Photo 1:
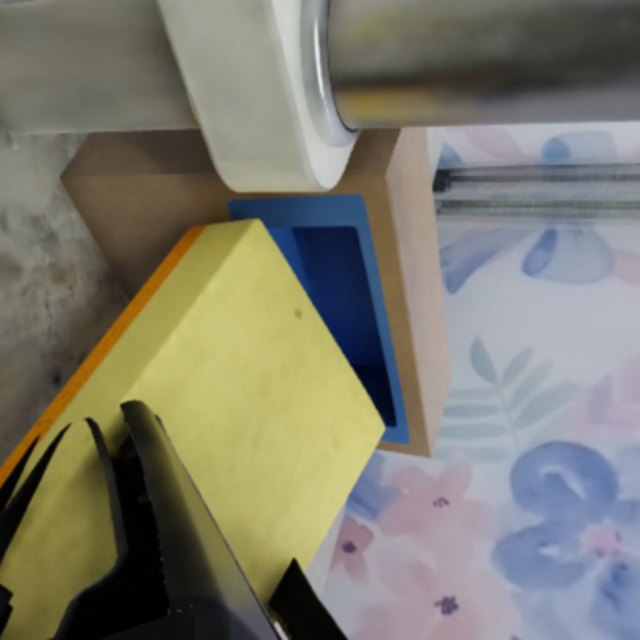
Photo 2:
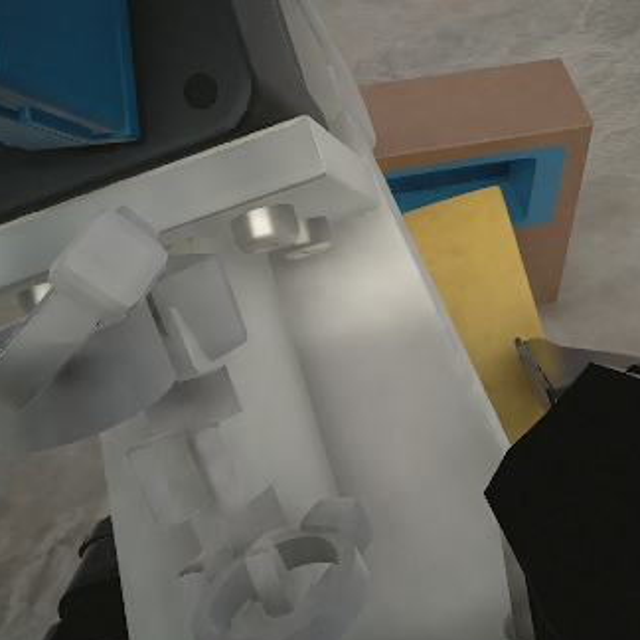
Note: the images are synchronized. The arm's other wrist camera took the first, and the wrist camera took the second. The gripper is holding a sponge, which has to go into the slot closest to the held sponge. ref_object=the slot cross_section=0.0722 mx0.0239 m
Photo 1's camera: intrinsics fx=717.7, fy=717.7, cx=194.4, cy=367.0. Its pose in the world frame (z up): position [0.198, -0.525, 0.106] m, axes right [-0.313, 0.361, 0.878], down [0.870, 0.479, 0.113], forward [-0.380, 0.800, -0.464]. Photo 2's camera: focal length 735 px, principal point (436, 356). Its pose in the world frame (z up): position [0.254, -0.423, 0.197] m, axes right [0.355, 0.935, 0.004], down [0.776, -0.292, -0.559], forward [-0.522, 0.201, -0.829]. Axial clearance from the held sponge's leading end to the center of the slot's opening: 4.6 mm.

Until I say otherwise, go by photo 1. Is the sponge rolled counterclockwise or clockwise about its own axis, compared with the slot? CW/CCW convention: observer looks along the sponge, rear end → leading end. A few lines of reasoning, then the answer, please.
Across its leading end, its midline runs from (224, 217) to (355, 418)
Matched to the slot, that would run from (257, 220) to (327, 410)
So it's rolled about 14° counterclockwise
Answer: counterclockwise

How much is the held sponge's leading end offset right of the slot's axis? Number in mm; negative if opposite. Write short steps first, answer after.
Leading end at (297, 330), slot at (331, 338)
Gap along the axis ≈ 4.6 mm
Pushed straight in, it lands at (303, 315)
Its miss has a component of 34.1 px left
Scale that way ≈ 4.28 px/mm
Offset = 34.1 / 4.28 = 8.0 mm
Answer: -8.0

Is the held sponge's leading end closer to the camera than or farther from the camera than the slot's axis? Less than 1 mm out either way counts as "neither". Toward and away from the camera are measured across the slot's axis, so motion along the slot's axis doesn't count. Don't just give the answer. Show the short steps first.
Photo 1: leading end at (297, 330), slot at (331, 338)
Photo 2: leading end at (379, 240), slot at (404, 210)
Let g be the gap along the axis, d the offset away from photo 1's camera, and s the offset to the right in photo 1
s ≈ -8.0 mm
In photo 1 it looks 0.6 mm out along the axis: 0.81 g + 0.58 d + 0.02 s = 0.6
In photo 2 it looks -8.6 mm across the axis (right is positive): 0.85 d + 0.53 s = -8.6
Solving: g = 4.6 mm, d = -5.1 mm
Answer: closer

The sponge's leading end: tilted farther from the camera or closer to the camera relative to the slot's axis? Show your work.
If it were straight, the sponge would be seen about 54° from end-on
It's seen about 62° from end-on
Its rear end leans 62 - 54 = 8° farther from the camera, so its leading end points closer to the camera
Answer: closer
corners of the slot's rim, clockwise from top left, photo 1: (245, 225), (357, 226), (399, 428), (313, 415)
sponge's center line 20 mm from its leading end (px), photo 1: (253, 397)
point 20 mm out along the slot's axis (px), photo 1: (307, 407)
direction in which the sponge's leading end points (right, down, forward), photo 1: [0.54, -0.76, 0.36]
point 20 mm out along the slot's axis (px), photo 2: (419, 265)
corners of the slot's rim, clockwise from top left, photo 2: (262, 198), (537, 155), (528, 220), (279, 261)
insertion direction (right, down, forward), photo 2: [-0.21, -0.81, 0.55]
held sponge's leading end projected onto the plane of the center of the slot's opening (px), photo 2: (376, 228)

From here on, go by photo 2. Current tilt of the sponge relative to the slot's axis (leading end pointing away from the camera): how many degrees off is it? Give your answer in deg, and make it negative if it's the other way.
-13
